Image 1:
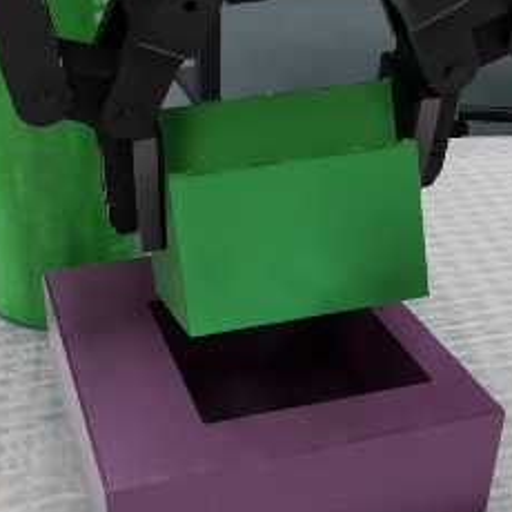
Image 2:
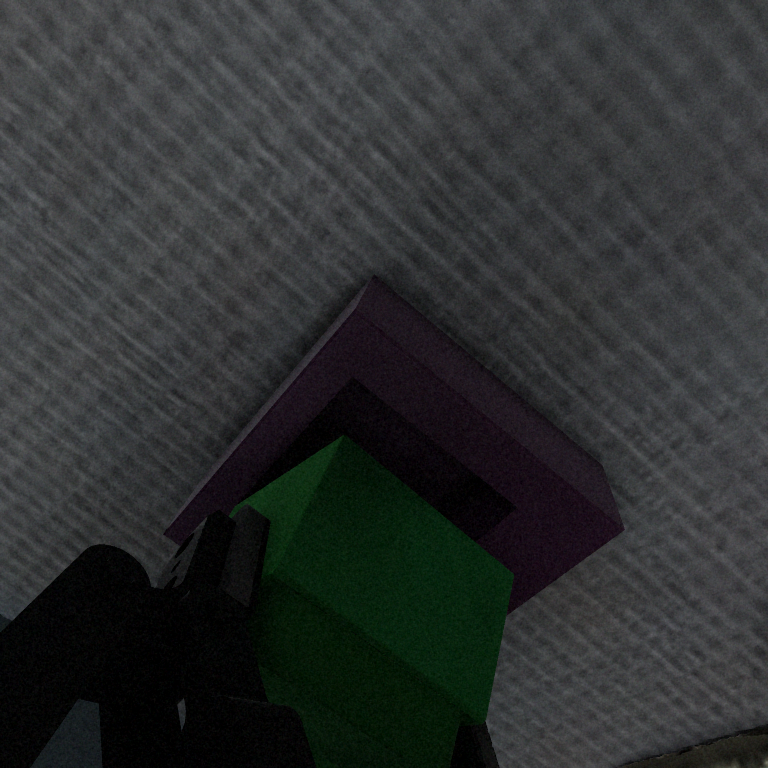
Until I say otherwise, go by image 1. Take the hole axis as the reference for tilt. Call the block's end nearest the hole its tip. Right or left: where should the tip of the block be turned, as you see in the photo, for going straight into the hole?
left
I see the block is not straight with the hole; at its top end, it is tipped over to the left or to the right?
It is tipped to the left.
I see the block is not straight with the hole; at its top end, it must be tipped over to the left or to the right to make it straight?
It must be tipped to the right.
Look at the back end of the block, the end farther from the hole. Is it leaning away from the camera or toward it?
Away
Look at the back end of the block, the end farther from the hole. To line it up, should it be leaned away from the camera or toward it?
Toward it
